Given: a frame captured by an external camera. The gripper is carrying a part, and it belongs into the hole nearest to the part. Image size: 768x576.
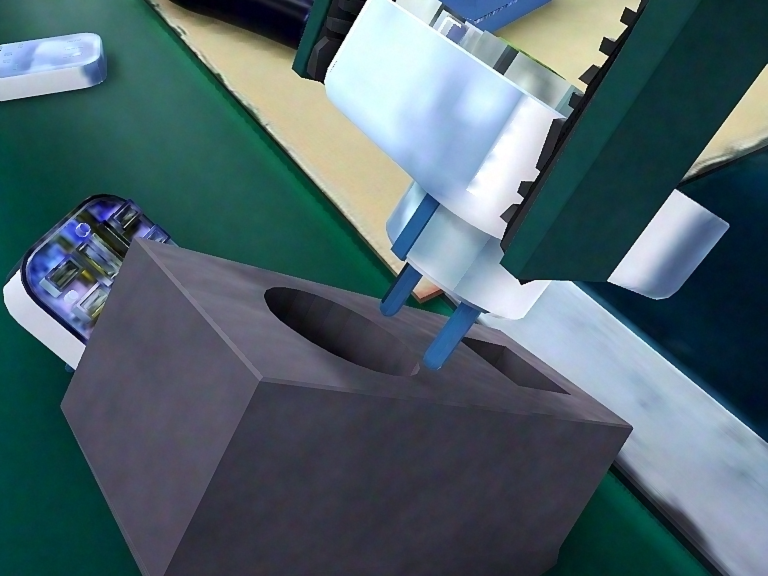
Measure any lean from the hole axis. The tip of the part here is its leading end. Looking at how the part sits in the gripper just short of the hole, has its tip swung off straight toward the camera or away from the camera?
Its tip has swung 6° away from the camera.
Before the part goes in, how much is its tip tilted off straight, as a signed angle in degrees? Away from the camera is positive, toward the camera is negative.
+6°
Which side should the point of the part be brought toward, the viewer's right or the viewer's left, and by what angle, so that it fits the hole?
The viewer's right, 6°
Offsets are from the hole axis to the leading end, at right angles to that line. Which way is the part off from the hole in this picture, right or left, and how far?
Right, 13.7 mm
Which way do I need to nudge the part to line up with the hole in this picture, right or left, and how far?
Left, 13.7 mm
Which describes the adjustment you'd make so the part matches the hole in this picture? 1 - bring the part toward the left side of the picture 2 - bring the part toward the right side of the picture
1
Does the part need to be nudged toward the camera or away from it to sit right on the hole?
Away from it
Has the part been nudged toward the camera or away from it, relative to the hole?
Toward it
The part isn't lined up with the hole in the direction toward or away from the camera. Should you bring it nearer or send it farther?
Farther
